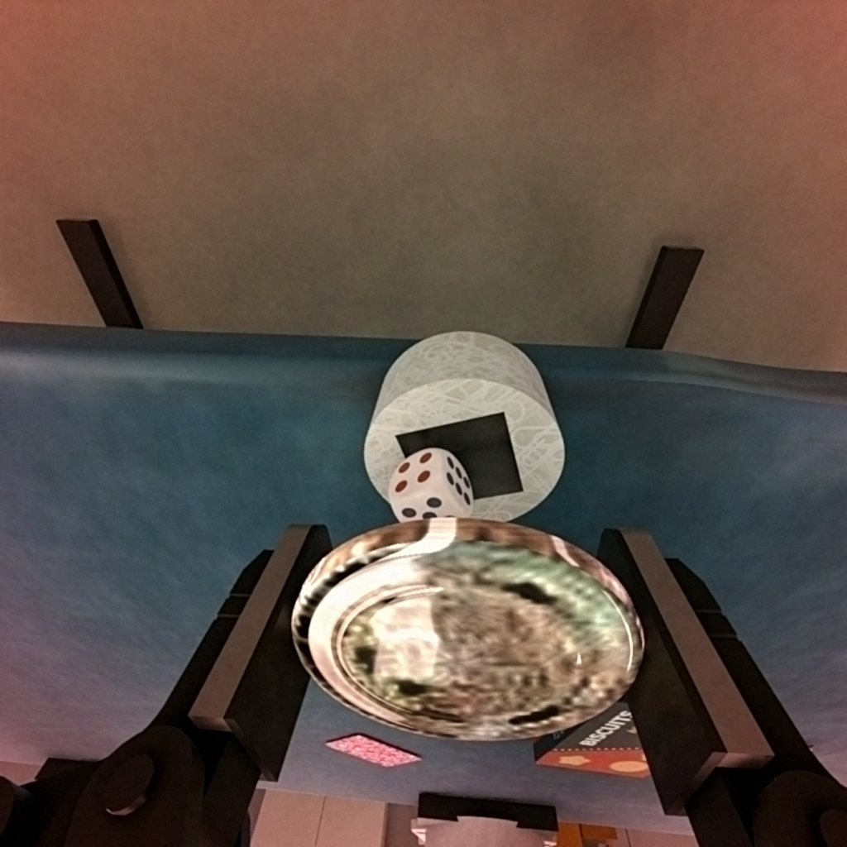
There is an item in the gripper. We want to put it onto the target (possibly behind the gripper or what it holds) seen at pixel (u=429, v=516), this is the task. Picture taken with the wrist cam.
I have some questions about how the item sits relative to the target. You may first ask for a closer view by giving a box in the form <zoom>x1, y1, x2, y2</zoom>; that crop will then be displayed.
<zoom>130, 357, 620, 847</zoom>
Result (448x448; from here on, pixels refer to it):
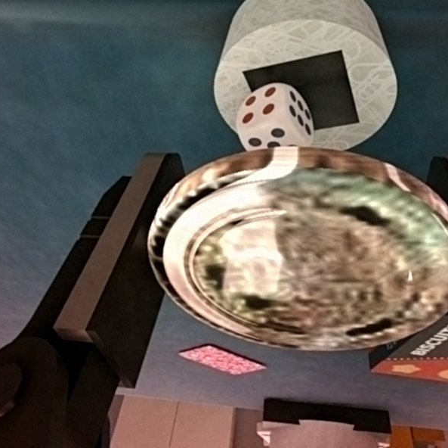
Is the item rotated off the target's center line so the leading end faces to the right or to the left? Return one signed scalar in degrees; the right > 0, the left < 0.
1
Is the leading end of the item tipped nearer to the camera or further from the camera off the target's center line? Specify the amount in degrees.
6° further
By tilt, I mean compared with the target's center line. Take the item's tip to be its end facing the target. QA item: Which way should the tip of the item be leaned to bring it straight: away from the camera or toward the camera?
The tip should be leaned 6° toward the camera.
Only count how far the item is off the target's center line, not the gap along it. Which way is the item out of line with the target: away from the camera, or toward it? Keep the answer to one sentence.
It is out of line toward the camera.
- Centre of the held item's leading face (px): [301, 259]
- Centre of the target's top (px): [273, 145]
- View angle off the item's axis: 59°
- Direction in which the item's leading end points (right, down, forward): [0.08, -0.50, 0.86]
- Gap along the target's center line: 32 mm
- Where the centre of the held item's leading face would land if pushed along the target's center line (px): [301, 134]
